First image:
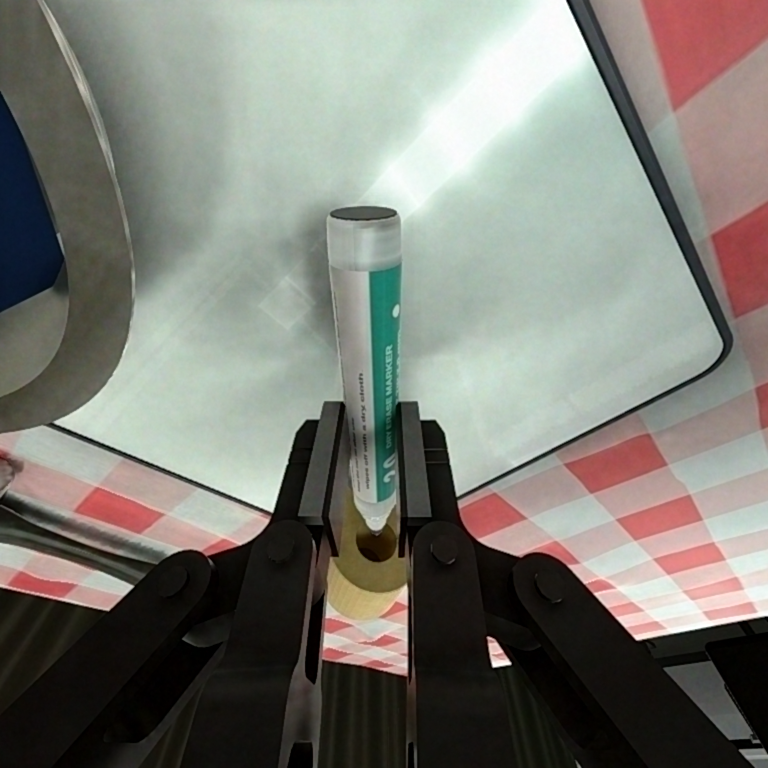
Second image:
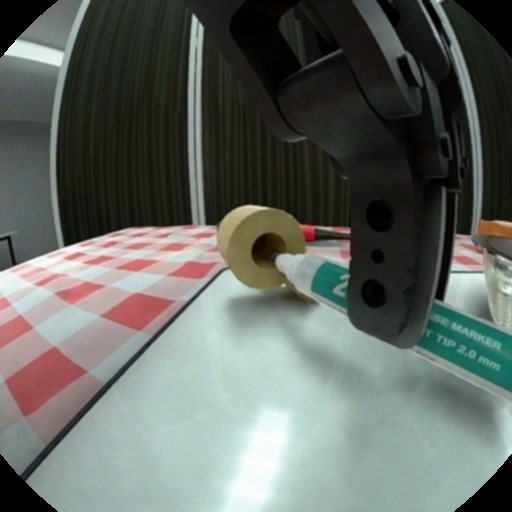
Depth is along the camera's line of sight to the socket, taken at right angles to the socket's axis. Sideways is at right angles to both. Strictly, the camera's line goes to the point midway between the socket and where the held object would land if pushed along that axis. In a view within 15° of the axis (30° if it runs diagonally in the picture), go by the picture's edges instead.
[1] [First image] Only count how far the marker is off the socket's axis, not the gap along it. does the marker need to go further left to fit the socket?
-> no

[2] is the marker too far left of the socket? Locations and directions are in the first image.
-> yes

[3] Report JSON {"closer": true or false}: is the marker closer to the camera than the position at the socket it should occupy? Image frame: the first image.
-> {"closer": false}

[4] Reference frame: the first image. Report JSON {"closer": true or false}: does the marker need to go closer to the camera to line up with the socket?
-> {"closer": true}

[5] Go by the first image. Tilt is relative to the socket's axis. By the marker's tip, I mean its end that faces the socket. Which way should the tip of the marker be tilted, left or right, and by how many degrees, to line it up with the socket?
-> Left, 14 degrees
